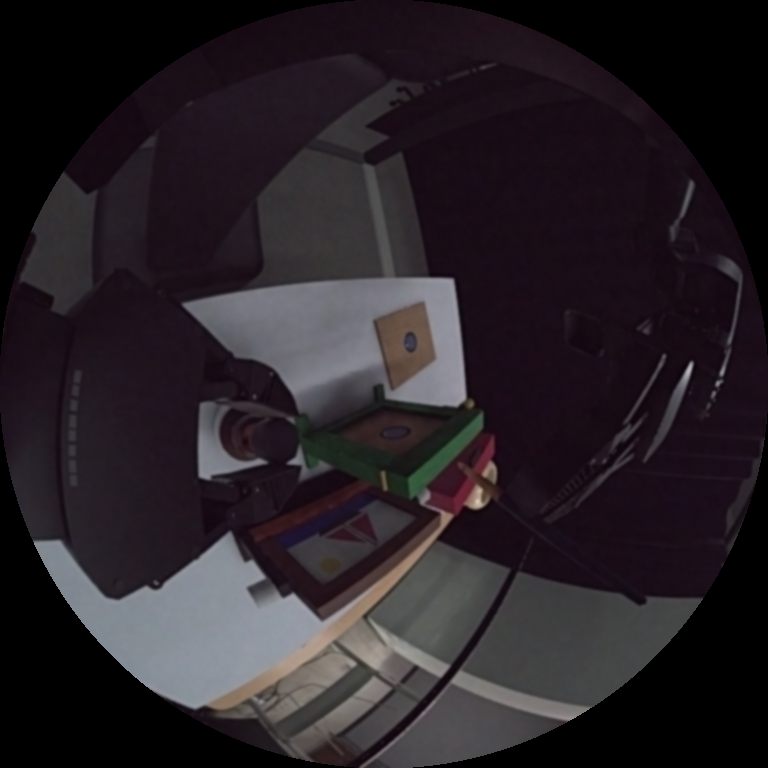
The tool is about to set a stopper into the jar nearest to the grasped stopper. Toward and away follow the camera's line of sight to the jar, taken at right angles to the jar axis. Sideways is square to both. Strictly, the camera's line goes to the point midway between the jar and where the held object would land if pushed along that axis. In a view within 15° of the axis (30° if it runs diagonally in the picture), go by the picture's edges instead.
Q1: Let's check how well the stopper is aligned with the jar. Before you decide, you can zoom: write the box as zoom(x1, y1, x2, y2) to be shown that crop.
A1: zoom(220, 400, 320, 500)
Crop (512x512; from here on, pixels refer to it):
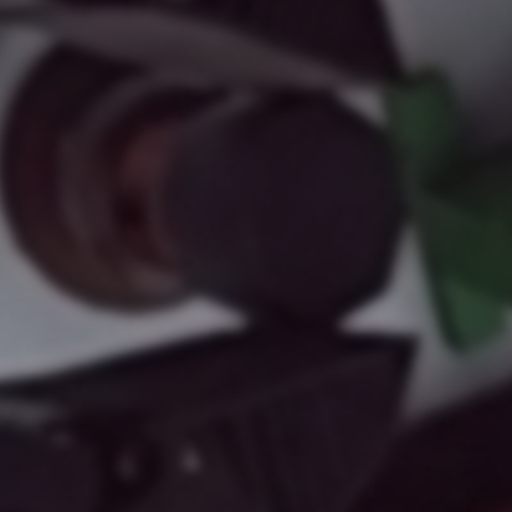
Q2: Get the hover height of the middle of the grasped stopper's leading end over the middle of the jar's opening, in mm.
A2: 10.4
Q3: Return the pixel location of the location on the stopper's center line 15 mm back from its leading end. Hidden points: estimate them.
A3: (262, 208)
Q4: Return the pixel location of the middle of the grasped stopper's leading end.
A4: (196, 207)
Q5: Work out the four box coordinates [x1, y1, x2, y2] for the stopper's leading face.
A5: [143, 138, 247, 276]
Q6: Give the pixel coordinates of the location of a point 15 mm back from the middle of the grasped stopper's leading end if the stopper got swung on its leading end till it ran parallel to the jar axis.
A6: (236, 234)
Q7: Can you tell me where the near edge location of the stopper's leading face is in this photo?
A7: (149, 171)
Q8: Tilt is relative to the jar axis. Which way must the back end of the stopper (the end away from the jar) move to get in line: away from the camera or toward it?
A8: Toward it
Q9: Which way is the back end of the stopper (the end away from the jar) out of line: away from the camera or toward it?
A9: Away from the camera
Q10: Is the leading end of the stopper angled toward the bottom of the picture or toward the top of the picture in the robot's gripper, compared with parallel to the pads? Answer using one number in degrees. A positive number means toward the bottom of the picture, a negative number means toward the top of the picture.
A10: +0.1
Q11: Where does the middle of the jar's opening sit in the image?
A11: (185, 194)
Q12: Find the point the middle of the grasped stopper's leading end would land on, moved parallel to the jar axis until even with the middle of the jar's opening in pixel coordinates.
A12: (172, 191)
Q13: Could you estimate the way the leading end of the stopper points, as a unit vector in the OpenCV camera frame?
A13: [-0.91, 0.13, 0.40]
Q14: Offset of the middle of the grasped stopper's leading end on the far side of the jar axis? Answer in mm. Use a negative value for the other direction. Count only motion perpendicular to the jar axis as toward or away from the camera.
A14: -2.2
